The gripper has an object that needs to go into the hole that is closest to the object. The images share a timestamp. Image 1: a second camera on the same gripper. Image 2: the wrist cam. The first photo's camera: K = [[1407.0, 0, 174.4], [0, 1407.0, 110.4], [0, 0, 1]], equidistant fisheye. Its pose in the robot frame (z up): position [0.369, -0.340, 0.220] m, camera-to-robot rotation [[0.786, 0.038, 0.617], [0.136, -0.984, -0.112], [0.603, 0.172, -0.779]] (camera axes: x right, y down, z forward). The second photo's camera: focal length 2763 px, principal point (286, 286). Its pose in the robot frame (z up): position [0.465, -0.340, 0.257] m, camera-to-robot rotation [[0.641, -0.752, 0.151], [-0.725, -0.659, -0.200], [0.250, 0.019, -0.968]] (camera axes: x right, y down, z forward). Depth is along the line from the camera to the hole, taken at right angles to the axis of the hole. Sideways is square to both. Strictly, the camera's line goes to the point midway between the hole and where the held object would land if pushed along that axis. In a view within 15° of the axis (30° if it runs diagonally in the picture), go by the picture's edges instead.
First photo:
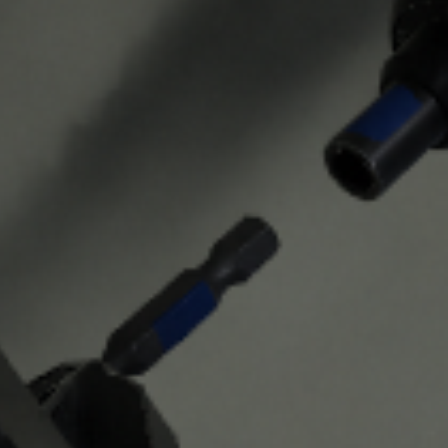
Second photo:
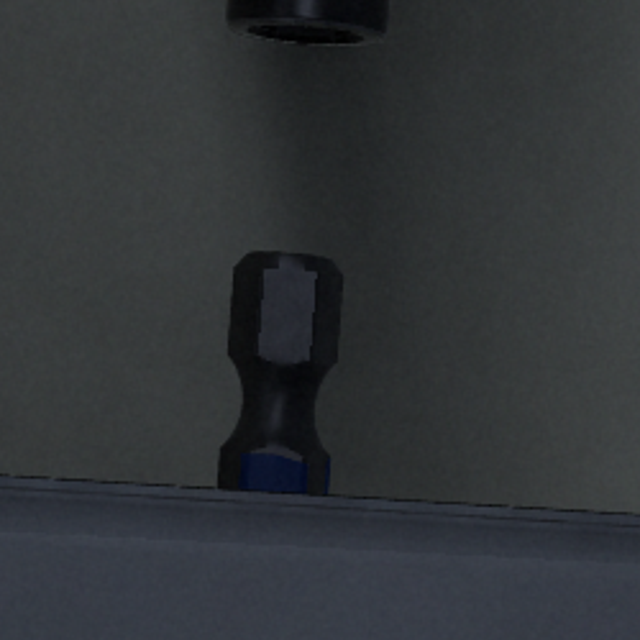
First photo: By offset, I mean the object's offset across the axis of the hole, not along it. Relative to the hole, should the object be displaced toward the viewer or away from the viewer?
Toward the viewer

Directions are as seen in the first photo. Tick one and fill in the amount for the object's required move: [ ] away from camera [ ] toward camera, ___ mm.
Toward camera, 4.5 mm

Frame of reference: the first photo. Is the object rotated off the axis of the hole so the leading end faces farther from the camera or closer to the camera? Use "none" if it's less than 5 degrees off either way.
none

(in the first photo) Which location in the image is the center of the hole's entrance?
(351, 171)

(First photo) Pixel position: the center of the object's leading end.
(264, 232)

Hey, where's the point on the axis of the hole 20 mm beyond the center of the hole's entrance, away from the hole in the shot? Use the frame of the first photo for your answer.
(253, 262)

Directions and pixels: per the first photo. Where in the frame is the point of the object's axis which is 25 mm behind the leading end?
(131, 350)

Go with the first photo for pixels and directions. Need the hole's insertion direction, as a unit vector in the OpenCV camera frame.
[0.69, -0.56, 0.47]

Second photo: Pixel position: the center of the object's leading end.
(290, 254)

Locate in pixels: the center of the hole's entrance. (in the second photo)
(306, 34)

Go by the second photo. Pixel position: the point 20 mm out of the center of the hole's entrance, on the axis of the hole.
(280, 352)

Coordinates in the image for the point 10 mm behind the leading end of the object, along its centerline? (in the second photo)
(278, 409)

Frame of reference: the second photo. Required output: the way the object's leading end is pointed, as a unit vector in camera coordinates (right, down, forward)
[0.08, -1.00, 0.03]

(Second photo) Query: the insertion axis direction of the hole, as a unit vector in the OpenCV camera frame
[0.08, -1.00, 0.05]

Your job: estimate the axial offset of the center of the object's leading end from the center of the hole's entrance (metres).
0.0136 m

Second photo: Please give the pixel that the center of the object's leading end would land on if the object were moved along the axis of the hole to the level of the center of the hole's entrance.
(306, 45)

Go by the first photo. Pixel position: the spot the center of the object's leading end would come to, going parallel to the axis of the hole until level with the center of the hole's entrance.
(329, 173)
